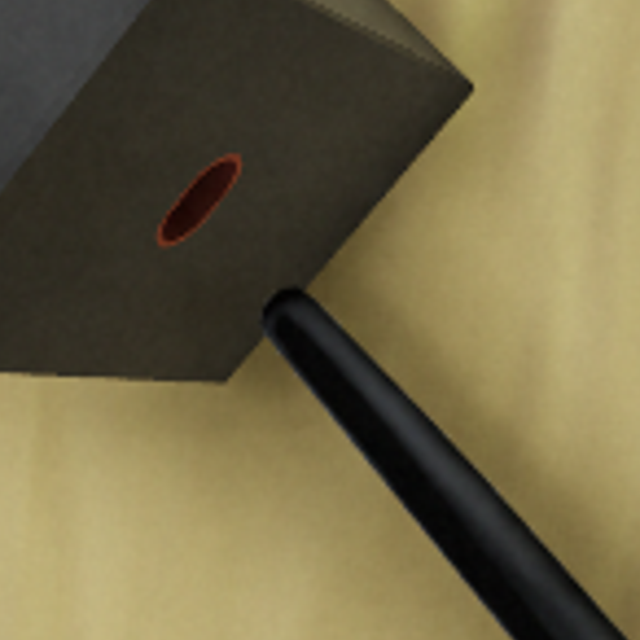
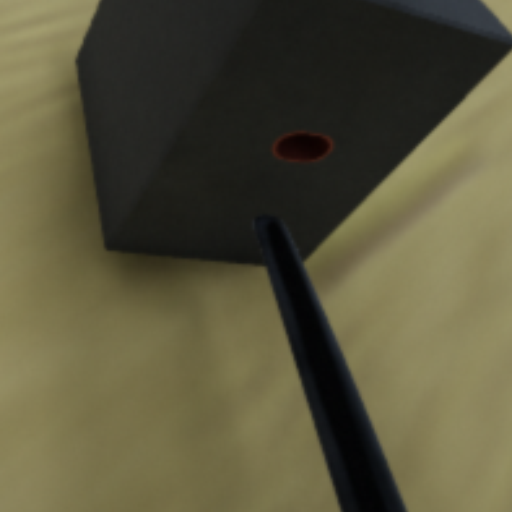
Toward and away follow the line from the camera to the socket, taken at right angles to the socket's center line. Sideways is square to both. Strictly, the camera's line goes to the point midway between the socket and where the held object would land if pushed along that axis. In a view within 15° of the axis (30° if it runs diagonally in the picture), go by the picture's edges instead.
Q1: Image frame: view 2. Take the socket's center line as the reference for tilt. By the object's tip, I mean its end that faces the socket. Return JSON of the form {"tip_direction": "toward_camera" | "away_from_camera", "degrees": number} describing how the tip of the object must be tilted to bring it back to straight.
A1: {"tip_direction": "toward_camera", "degrees": 3}
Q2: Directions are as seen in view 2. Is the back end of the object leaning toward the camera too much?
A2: Yes
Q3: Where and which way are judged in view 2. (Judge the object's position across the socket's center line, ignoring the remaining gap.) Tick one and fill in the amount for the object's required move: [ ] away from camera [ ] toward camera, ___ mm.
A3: Toward camera, 2.8 mm
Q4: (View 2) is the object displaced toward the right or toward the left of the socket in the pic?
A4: toward the left
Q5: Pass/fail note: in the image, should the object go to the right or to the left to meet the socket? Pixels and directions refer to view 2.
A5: To the right
